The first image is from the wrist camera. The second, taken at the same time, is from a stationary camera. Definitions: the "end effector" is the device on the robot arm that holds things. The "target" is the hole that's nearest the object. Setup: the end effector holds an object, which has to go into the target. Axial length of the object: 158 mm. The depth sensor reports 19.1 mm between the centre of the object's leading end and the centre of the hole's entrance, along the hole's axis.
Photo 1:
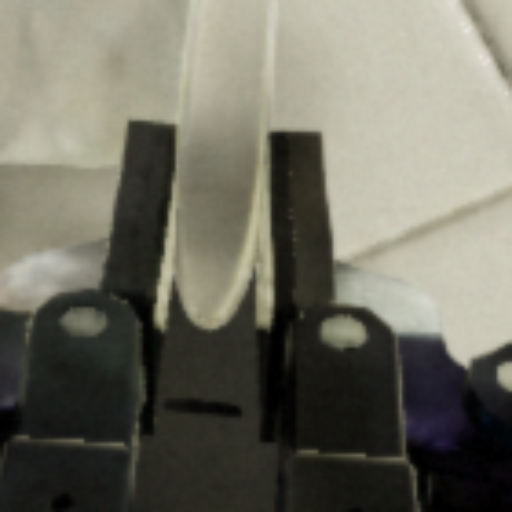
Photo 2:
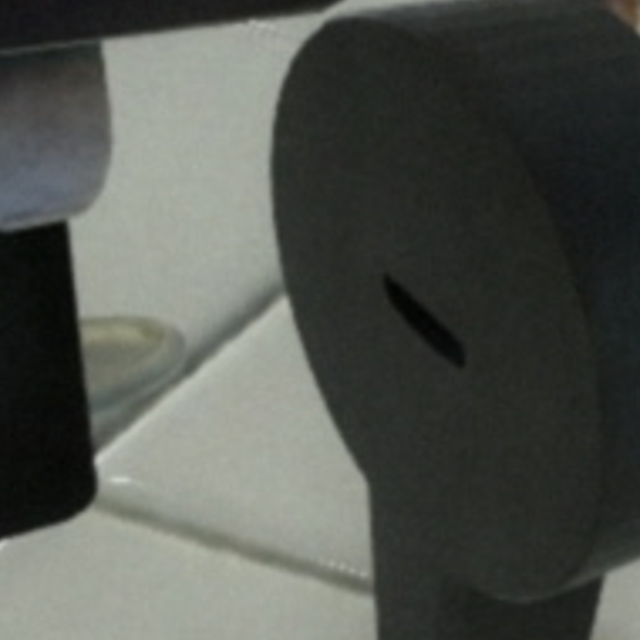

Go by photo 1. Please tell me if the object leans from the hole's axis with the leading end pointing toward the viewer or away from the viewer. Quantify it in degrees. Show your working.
If it were straight, the object would be seen about 50° from end-on
It's seen about 51° from end-on
Its rear end leans 51 - 50 = 1° away from the viewer, so its leading end points toward the viewer
Answer: 1 deg toward
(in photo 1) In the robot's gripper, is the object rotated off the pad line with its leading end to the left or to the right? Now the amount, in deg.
1 deg left
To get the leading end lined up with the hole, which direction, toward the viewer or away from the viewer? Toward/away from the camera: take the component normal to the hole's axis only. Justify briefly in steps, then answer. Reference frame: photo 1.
Photo 1: leading end at x=206, y=326, hole at x=202, y=407
Photo 2: leading end at x=182, y=340, hole at x=423, y=322
Let g be the gap along the axis, d the offset away from photo 1's camera, and s the offset to the right in photo 1
s ≈ -0.1 mm
In photo 1 it looks 11.2 mm out along the axis: 0.73 g + 0.68 d = 11.2
In photo 2 it looks -3.1 mm across the axis (down is positive): 0.79 d - 0.62 s = -3.1
Solving: g = 19.1 mm, d = -4.0 mm
Answer: Away
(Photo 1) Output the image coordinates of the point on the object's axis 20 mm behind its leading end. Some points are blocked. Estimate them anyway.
x=216, y=208
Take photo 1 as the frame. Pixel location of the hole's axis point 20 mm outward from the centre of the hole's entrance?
x=209, y=303
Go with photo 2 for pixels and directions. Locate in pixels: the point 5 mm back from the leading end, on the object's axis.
x=110, y=359
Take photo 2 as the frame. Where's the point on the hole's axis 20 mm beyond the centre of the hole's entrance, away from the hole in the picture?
x=173, y=389
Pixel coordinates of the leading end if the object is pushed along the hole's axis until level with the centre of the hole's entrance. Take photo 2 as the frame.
x=425, y=280
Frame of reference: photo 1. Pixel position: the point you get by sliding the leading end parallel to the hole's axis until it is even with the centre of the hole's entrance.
x=200, y=425
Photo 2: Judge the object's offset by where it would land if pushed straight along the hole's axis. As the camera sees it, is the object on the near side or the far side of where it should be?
the near side
